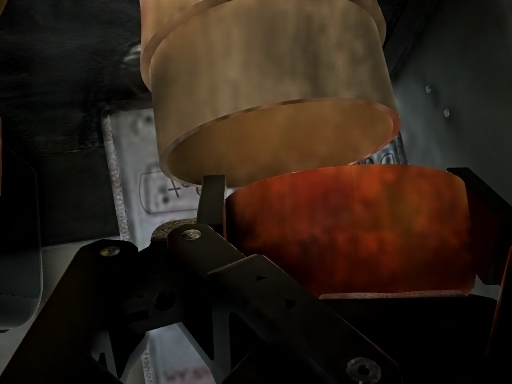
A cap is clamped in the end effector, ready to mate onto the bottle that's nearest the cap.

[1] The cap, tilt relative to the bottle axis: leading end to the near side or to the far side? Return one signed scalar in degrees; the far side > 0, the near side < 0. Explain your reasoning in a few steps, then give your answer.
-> If it were straight, the cap would be seen about 78° from end-on
It's seen about 76° from end-on
Its back end leans 78 - 76 = 2° to the near side, so its leading end points to the far side
Answer: +2

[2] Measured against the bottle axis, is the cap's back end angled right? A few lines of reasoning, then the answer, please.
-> Leading end at (339, 201)
20 mm back along its center line: (344, 263)
If it were straight, that would be at (351, 262)
The difference has a component of 7.4 px left
At about 3.23 px/mm, that's 7.4 / 3.23 = 2.3 mm
Its back end leans asin(2.3 / 20) = 7° that way, so its leading end points right
Answer: no

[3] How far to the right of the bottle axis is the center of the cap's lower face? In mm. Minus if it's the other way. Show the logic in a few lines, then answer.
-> Leading end at (339, 201), bottle at (279, 153)
Gap along the axis ≈ 12.4 mm
Pushed straight on, it lands at (331, 165)
Its miss has a component of 49.3 px right
Scale that way ≈ 3.24 px/mm
Offset = 49.3 / 3.24 = 15.2 mm
Answer: +15.2

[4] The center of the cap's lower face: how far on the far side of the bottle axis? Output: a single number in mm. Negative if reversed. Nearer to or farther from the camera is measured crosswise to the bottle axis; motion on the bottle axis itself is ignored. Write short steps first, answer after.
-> Leading end at (339, 201), bottle at (279, 153)
Gap along the axis ≈ 12.4 mm
Pushed straight on, it lands at (331, 165)
Its miss has a component of 21.4 px to the far side
Scale that way ≈ 0.98 px/mm
Offset = 21.4 / 0.98 = 21.8 mm
Answer: +21.8
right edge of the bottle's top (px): (400, 129)
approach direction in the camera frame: [-0.15, -0.95, 0.26]
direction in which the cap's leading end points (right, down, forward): [-0.04, -0.96, 0.27]
